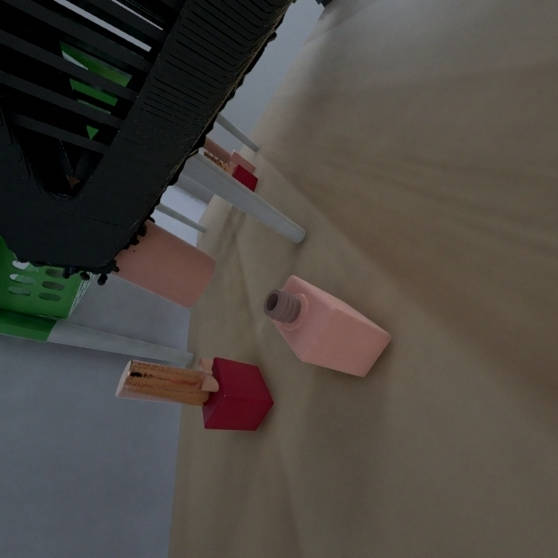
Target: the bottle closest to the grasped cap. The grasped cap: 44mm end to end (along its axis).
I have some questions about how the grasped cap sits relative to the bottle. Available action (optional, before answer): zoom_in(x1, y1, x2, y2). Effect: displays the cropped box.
zoom_in(130, 160, 340, 370)
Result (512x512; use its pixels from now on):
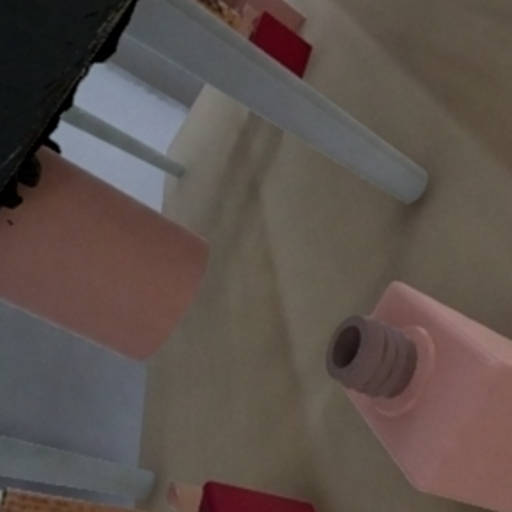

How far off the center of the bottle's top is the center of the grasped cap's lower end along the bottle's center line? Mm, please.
25.9 mm

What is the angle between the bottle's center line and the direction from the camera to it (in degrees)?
57.6 deg

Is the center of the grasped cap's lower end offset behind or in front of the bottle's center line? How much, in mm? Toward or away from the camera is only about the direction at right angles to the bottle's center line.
Behind, 1.4 mm

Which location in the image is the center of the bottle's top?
(346, 346)

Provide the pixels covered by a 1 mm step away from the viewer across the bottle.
3.7

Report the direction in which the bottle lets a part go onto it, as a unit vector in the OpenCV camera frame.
[0.76, 0.38, 0.52]

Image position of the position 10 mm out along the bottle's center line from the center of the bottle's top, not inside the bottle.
(289, 323)

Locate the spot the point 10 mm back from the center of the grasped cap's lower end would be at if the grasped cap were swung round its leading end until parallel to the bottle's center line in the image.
(86, 265)

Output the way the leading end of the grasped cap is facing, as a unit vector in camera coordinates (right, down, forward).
[0.71, 0.47, 0.52]

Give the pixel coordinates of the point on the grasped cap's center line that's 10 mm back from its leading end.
(90, 257)

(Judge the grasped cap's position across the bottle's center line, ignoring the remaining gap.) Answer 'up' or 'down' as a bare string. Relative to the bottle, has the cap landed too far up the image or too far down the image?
down

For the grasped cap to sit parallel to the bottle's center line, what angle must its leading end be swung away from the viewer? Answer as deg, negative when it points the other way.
-0.9

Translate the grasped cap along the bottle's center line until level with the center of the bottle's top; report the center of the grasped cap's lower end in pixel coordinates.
(334, 363)

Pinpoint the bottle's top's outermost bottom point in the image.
(332, 379)
